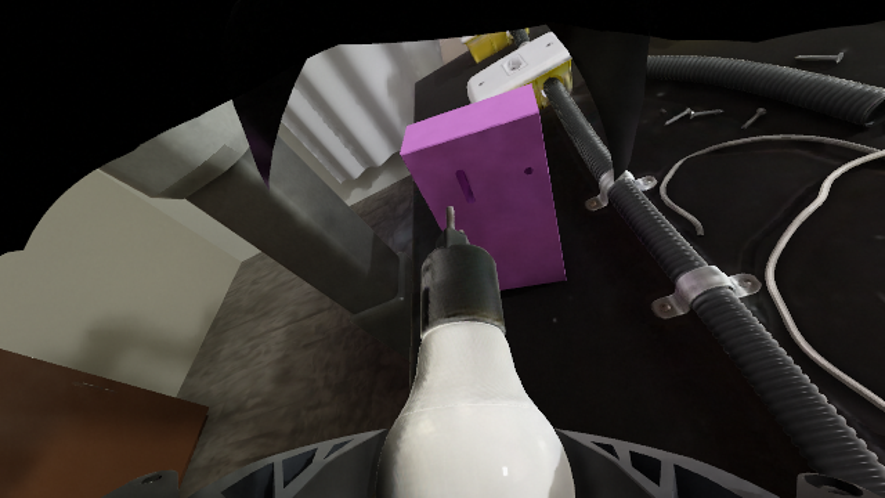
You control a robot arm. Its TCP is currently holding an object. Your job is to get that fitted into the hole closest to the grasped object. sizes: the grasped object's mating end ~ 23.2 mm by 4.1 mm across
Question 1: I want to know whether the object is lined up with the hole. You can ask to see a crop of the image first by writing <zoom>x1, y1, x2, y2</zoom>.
<zoom>240, 50, 550, 360</zoom>
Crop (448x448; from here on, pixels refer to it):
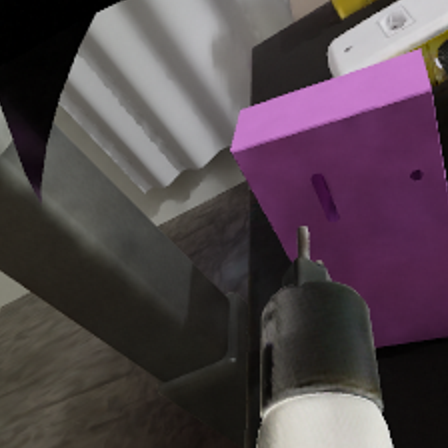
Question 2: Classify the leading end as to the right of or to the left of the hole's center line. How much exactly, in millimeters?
left, 5 mm
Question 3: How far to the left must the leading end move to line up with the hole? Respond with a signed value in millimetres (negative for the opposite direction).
-5
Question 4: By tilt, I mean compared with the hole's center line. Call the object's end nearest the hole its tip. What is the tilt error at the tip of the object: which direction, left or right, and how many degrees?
Left, 5°
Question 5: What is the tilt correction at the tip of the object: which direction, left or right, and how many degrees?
Right, 5°
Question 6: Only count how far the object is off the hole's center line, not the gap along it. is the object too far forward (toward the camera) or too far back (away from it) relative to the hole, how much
too far back, 5 mm
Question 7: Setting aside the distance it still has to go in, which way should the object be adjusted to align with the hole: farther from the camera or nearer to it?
Nearer
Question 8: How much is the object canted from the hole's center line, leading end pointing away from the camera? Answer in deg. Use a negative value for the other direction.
-2
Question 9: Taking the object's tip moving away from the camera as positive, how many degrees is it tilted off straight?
-2°
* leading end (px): [310, 246]
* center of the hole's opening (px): [325, 199]
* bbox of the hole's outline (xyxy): [311, 173, 339, 222]
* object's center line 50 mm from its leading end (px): [319, 373]
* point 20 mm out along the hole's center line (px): [325, 236]
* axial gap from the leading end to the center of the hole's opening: 20 mm
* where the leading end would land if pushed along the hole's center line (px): [312, 209]
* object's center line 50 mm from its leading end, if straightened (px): [305, 370]
